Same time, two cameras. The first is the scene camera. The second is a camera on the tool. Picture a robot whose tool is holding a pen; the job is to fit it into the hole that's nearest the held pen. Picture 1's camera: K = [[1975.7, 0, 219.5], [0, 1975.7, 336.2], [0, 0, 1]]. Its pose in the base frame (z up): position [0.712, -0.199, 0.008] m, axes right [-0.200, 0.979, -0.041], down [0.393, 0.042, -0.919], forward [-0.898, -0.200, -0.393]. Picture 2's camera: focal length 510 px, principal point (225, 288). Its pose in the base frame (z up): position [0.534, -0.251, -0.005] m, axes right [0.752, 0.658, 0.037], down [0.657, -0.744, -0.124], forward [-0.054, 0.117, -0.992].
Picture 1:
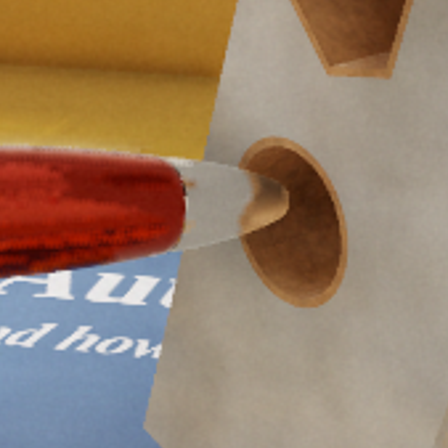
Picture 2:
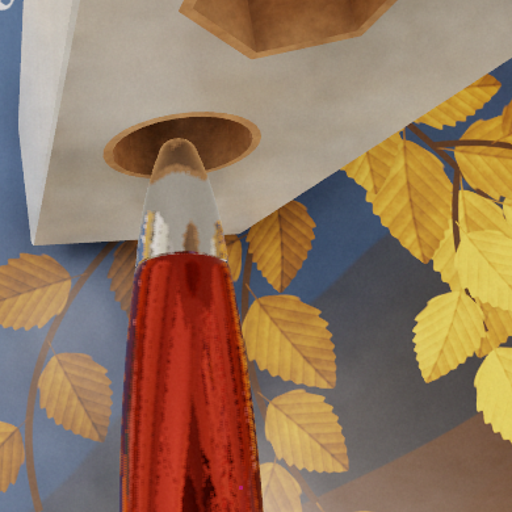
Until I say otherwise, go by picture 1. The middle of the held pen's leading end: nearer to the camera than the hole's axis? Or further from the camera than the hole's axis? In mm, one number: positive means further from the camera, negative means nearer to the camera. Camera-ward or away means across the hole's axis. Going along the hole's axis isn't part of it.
-0.6
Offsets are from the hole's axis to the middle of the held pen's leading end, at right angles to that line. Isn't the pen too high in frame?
Yes
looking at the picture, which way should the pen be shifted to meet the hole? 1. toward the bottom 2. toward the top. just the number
1
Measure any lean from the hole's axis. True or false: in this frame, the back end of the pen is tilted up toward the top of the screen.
True
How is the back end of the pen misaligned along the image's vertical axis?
Tilted up
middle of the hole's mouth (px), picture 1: (288, 223)
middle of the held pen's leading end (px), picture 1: (280, 199)
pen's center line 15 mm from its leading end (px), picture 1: (161, 205)
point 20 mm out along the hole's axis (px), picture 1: (139, 270)
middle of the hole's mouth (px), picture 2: (183, 150)
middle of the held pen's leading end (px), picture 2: (178, 146)
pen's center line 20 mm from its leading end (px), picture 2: (184, 314)
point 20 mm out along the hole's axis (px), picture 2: (208, 313)
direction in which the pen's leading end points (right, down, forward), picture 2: [-0.06, -0.95, 0.30]
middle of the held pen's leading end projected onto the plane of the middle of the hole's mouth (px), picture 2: (177, 141)
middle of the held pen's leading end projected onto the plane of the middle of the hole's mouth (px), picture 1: (284, 198)
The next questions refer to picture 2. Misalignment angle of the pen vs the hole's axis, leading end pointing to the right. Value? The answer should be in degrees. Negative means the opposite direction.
6
